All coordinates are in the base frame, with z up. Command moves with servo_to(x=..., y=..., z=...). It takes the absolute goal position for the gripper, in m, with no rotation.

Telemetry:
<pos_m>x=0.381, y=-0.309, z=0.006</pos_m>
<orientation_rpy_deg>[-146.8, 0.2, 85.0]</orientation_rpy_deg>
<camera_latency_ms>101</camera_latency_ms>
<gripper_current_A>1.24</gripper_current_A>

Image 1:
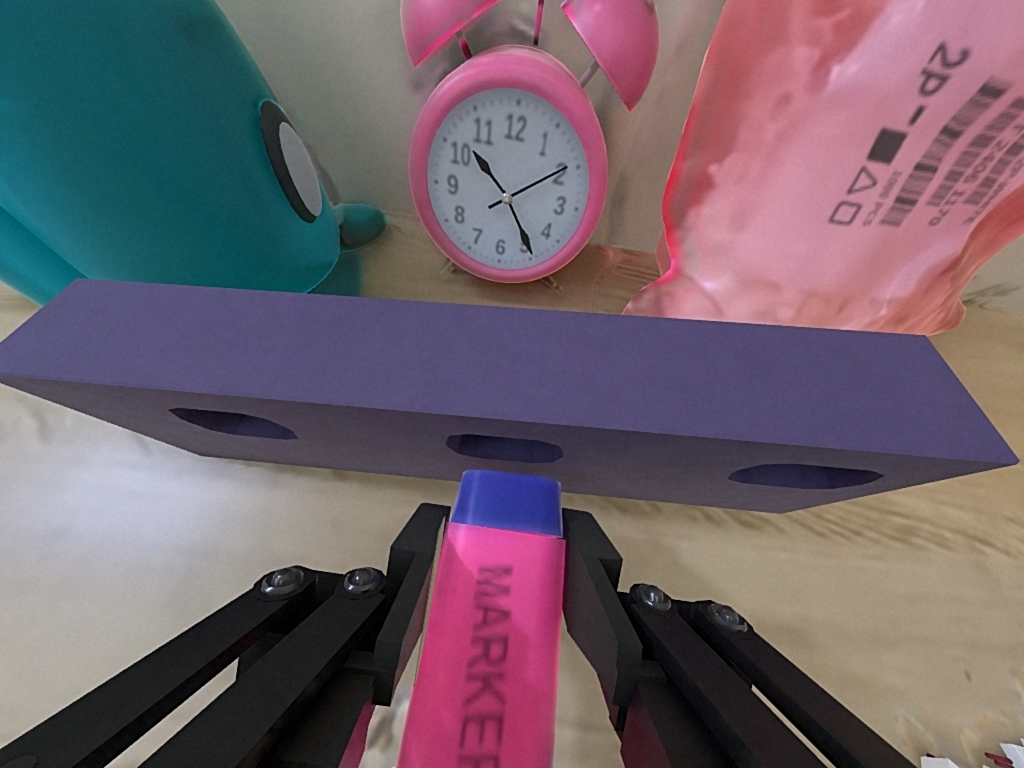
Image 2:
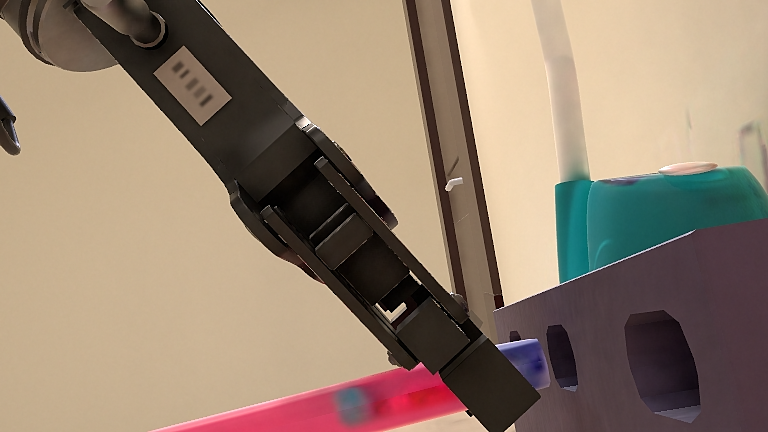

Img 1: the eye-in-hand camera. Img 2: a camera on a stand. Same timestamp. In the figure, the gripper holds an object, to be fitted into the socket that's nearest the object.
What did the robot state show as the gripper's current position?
x=0.381, y=-0.309, z=0.006
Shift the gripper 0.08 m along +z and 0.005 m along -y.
servo_to(x=0.381, y=-0.314, z=0.086)
